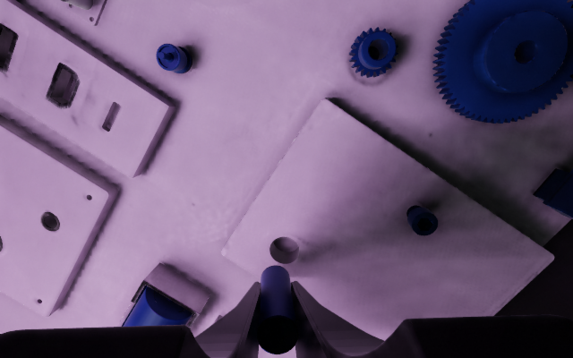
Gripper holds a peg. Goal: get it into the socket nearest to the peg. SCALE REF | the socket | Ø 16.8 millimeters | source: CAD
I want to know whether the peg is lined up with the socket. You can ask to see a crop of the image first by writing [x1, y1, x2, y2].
[170, 168, 360, 358]
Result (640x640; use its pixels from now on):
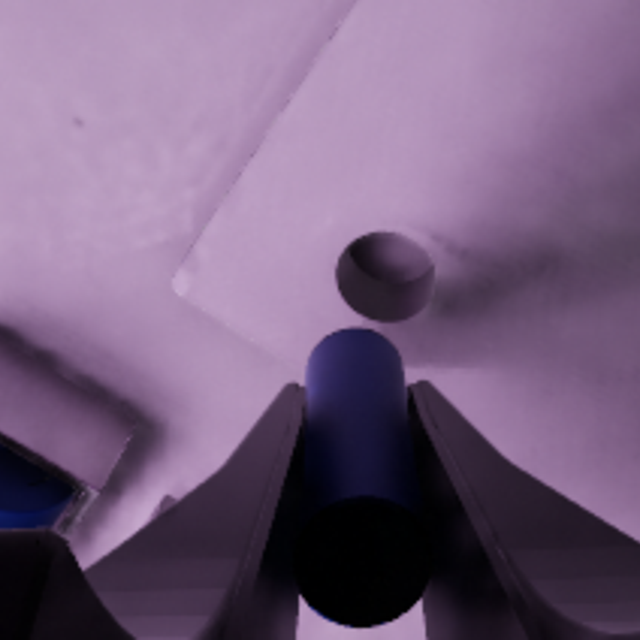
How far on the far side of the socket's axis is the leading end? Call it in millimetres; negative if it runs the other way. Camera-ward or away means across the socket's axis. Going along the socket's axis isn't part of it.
9.2
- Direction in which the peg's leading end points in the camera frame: [-0.06, -0.10, 0.99]
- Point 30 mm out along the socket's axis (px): (365, 381)
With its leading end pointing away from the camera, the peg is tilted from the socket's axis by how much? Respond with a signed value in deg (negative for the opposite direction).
11
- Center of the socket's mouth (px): (385, 277)
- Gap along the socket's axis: 15.2 mm
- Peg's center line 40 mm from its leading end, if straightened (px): (313, 566)
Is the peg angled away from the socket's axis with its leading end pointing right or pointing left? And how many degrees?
Left, 6°
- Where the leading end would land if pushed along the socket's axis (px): (365, 322)
